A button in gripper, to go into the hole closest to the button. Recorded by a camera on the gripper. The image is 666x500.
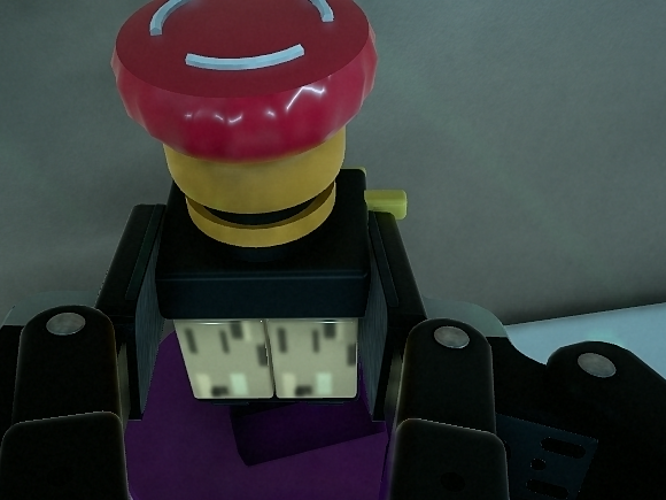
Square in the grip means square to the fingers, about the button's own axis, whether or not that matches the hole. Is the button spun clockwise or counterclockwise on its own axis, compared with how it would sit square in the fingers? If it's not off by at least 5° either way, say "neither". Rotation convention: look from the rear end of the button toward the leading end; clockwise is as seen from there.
neither

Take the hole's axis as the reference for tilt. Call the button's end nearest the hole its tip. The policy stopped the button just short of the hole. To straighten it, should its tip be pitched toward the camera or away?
Its tip should be pitched toward the camera.

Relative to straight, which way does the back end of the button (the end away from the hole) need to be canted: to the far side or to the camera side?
Far side

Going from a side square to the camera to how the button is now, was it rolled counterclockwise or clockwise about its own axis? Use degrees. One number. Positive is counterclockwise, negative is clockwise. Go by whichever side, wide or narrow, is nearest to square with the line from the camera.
-8.0

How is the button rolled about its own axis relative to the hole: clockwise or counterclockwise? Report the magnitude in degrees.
Clockwise, 16.7°
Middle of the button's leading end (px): [280, 364]
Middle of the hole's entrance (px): [305, 399]
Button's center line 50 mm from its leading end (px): [261, 198]
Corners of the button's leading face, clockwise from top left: [210, 327], [355, 326], [358, 406], [198, 407]
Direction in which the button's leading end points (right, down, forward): [0.03, 0.69, 0.72]
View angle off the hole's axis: 41.0°
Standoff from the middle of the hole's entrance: 12.9 mm
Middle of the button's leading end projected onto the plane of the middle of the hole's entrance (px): [284, 401]
